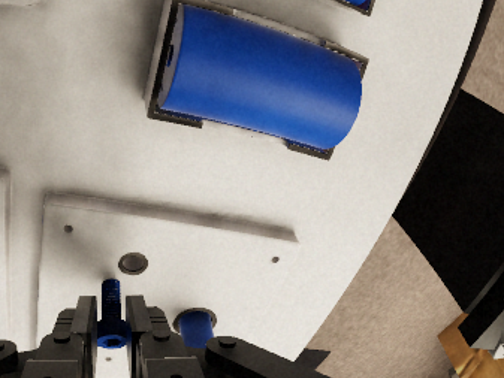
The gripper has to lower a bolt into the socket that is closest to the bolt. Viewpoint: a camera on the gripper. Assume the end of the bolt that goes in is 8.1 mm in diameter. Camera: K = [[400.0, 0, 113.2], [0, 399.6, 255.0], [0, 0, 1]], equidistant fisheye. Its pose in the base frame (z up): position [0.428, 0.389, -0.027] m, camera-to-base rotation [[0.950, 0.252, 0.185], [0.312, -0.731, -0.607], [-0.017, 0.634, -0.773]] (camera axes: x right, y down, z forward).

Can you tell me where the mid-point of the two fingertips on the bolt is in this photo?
(111, 325)

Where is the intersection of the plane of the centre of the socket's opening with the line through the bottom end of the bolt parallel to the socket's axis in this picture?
(110, 278)

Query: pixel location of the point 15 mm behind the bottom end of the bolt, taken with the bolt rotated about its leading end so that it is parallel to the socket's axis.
(109, 308)

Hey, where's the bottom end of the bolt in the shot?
(110, 283)

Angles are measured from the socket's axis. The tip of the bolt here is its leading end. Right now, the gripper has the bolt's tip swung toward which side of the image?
Left

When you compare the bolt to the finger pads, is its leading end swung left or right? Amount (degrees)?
0°

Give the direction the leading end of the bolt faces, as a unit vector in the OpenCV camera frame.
[-0.02, -0.78, 0.63]

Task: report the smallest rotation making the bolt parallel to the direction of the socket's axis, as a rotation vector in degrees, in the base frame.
[-10, -6, 0]

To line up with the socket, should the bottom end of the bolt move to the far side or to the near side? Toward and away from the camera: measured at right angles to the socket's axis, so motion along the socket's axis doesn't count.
Near side

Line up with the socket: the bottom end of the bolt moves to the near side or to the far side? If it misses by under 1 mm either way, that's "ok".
Near side

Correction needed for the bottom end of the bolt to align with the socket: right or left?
Right

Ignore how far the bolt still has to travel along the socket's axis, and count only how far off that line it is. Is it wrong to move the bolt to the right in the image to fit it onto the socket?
No

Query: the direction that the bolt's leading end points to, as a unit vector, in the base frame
[-0.10, 0.18, -0.98]

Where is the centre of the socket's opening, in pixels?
(133, 264)

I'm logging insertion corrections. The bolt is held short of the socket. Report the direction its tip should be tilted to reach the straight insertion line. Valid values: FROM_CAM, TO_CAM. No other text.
FROM_CAM

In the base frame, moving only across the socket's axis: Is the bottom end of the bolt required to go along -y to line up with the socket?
No

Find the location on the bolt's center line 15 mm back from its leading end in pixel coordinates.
(111, 313)

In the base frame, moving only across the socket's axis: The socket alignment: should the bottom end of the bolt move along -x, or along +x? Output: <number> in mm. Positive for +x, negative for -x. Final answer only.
6
